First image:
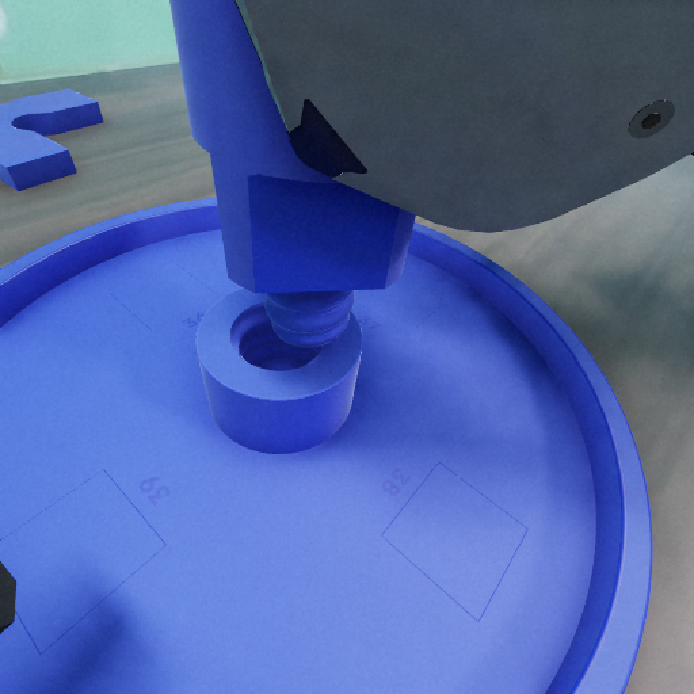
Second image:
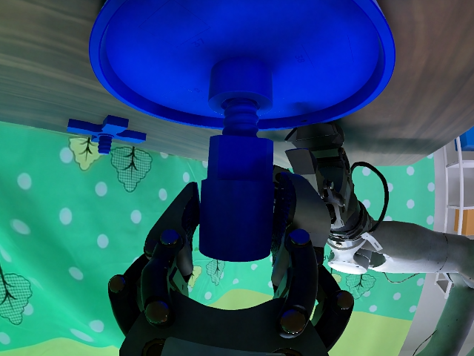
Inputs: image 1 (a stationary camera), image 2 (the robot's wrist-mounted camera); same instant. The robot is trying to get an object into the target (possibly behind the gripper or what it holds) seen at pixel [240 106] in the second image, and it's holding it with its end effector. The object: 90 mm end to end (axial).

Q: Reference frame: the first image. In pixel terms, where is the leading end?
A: [306, 327]

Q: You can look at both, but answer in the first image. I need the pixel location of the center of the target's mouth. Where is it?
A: [280, 333]

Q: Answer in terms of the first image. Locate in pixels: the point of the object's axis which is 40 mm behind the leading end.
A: [312, 179]

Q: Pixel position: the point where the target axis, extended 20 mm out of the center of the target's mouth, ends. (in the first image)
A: [279, 271]

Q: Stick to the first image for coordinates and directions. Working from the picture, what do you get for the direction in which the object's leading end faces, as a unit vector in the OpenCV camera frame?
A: [-0.09, 0.69, 0.72]

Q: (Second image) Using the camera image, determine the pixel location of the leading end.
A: [241, 104]

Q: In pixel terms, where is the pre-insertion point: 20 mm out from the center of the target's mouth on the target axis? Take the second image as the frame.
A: [239, 134]

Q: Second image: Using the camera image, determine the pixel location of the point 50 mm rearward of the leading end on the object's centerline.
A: [237, 183]

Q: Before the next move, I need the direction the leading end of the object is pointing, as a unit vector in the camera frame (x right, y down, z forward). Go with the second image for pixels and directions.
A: [0.05, -1.00, 0.07]

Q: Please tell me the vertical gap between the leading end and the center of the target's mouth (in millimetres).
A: 1.7 mm

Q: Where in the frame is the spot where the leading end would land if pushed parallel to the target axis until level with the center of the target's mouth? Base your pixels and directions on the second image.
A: [241, 102]

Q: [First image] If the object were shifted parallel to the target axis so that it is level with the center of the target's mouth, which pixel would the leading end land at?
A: [306, 331]

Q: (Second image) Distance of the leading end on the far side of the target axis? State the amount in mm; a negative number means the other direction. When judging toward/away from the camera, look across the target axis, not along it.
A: -6.9

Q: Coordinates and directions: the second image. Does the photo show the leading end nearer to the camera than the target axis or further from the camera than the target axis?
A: Nearer

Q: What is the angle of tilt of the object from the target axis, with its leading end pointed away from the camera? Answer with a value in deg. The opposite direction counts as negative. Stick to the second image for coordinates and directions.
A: 0

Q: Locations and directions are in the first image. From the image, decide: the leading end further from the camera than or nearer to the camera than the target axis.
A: Further
